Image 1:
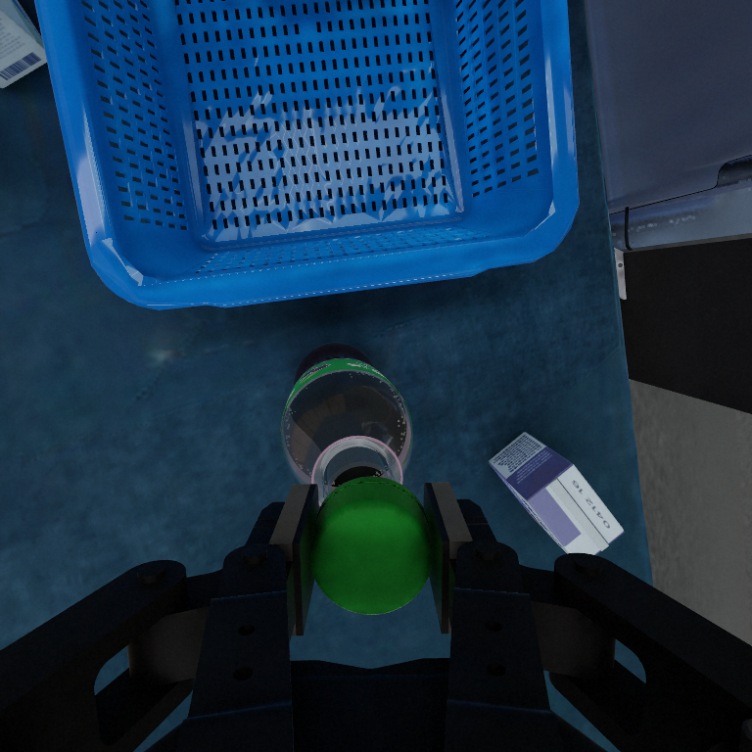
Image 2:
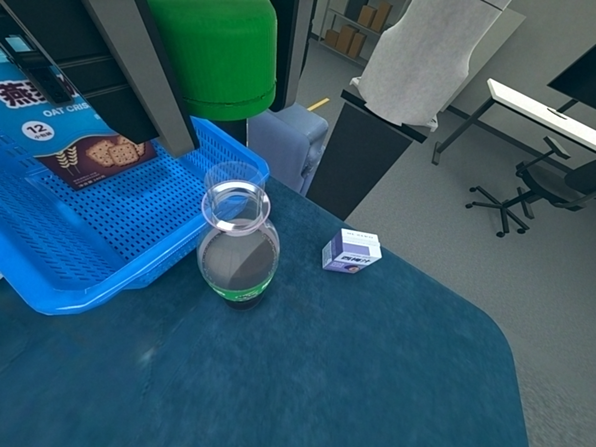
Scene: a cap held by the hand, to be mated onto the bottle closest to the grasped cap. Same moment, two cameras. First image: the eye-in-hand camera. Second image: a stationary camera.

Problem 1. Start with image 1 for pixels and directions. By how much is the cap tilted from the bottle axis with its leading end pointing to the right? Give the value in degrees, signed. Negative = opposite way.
5.7
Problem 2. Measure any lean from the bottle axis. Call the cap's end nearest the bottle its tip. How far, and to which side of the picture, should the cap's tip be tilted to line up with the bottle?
5.7° to the left
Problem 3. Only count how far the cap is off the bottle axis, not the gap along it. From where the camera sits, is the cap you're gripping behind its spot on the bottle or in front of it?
In front
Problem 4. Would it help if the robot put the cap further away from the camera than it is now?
Yes
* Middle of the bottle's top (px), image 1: (361, 497)
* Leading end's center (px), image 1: (371, 530)
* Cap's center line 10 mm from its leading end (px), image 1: (371, 547)
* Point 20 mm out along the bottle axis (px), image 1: (366, 523)
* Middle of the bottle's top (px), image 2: (235, 180)
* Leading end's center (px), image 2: (220, 86)
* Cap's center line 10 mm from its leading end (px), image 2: (210, 37)
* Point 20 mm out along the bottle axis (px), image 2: (232, 139)
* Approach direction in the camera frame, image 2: [-0.24, 0.51, 0.83]
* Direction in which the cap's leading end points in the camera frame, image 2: [-0.17, 0.45, 0.88]
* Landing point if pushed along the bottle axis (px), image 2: (230, 175)
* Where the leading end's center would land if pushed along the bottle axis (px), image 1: (361, 486)
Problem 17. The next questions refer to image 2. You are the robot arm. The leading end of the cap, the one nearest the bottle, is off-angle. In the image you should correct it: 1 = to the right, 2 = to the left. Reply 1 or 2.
2
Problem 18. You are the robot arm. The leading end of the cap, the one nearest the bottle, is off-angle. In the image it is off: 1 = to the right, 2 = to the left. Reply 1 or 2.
1
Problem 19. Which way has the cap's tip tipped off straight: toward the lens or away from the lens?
Away from the lens, by 3.2°.
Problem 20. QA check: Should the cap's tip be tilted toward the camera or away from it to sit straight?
The tip should be tilted 3.2° toward the camera.
